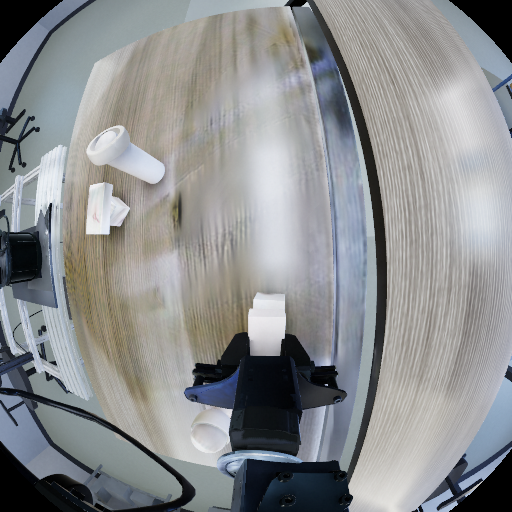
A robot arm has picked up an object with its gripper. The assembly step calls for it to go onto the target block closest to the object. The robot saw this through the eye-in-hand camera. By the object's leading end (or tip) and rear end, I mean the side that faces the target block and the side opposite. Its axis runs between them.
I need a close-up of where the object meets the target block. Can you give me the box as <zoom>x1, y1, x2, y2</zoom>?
<zoom>190, 270, 320, 400</zoom>
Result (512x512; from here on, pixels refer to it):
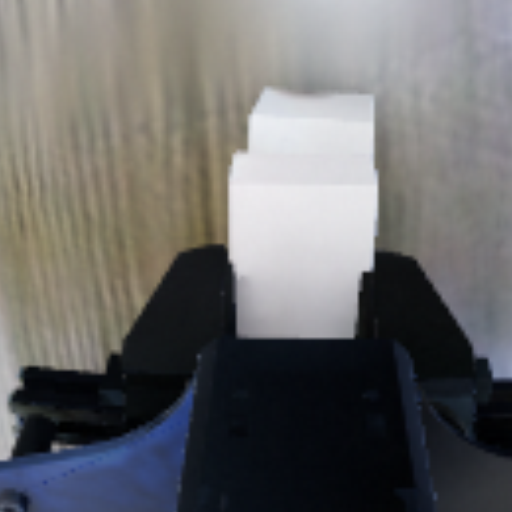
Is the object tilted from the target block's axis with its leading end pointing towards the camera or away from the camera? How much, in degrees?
towards, 7.8°
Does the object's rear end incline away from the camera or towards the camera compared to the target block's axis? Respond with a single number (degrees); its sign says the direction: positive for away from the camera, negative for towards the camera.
7.8
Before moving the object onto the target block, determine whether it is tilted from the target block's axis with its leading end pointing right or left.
left
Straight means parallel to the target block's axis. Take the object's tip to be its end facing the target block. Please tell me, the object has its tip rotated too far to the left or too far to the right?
Too far to the left.
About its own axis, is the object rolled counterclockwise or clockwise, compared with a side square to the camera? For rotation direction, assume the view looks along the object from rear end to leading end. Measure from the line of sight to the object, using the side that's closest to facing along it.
clockwise
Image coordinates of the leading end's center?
(299, 269)
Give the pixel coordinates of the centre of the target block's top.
(305, 235)
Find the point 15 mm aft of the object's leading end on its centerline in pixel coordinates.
(299, 308)
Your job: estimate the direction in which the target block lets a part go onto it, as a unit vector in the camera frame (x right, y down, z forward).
[0.12, -0.06, 0.99]
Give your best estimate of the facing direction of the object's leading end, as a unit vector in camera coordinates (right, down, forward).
[0.04, -0.21, 0.98]
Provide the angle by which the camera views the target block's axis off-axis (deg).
22.8°
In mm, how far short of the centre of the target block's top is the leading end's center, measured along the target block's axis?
Can't tell exactly from this far: about 1 to 24 mm. A closer look would help.
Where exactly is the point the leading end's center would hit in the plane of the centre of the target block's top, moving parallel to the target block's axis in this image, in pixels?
(305, 236)
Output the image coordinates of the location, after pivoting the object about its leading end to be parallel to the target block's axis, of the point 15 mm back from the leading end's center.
(293, 299)
